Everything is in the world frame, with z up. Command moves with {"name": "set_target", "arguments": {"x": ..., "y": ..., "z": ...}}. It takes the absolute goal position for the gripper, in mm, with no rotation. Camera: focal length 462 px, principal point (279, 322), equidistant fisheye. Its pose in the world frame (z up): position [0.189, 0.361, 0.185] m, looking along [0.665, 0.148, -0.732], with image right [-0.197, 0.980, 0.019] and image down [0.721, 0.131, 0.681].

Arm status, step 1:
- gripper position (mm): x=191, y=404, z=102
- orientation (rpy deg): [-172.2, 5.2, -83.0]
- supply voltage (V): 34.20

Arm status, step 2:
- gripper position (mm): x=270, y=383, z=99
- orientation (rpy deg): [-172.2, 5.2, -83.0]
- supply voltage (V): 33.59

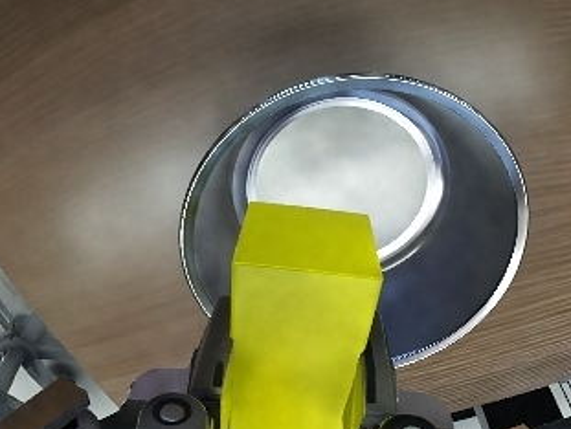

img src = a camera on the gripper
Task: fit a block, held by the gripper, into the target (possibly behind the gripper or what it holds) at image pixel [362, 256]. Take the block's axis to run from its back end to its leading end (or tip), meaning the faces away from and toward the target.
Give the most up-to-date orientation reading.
[-172.2, 5.2, -83.0]
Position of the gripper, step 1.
x=191, y=404, z=102
